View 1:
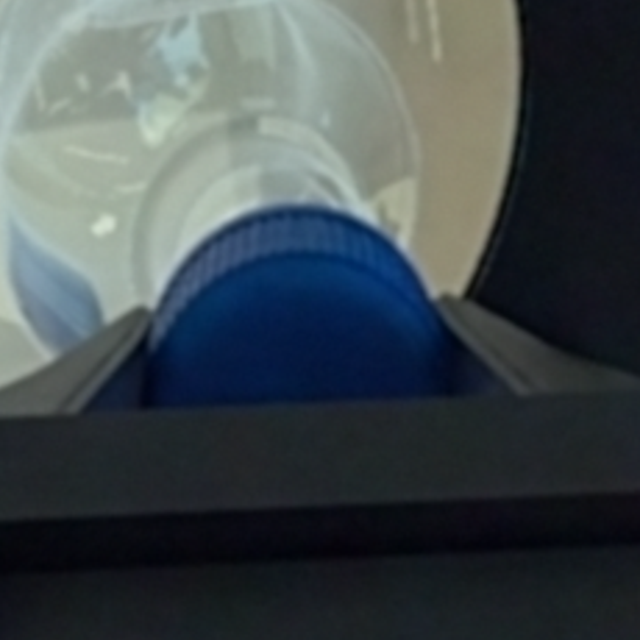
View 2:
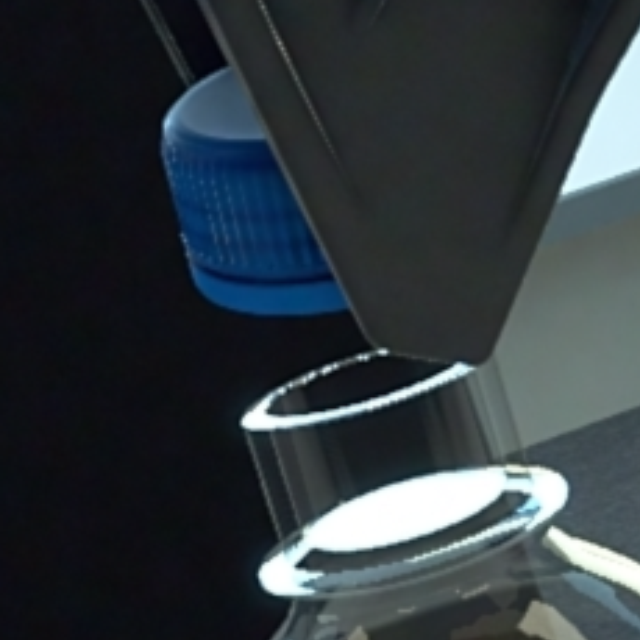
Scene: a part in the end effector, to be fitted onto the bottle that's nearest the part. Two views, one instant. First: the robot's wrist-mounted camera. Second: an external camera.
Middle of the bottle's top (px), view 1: [285, 286]
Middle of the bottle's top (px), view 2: [366, 378]

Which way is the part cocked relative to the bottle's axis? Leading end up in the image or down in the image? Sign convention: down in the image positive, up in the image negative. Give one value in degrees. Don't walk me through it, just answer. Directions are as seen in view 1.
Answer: 0
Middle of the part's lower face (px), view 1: [294, 353]
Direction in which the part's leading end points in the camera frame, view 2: [0.21, 0.86, 0.47]
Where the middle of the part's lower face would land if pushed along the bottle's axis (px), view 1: [263, 306]
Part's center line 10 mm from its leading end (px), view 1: [296, 395]
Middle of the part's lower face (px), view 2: [351, 241]

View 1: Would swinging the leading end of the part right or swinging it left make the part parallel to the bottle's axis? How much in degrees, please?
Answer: Left, 14 deg
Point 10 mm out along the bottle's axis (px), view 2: [338, 285]

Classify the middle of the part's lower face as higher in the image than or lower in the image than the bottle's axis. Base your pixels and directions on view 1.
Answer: Lower

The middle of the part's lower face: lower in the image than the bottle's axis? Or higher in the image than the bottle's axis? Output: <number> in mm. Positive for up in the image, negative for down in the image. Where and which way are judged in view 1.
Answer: -2.0
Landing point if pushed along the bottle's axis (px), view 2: [391, 376]
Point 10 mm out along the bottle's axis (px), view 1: [307, 317]
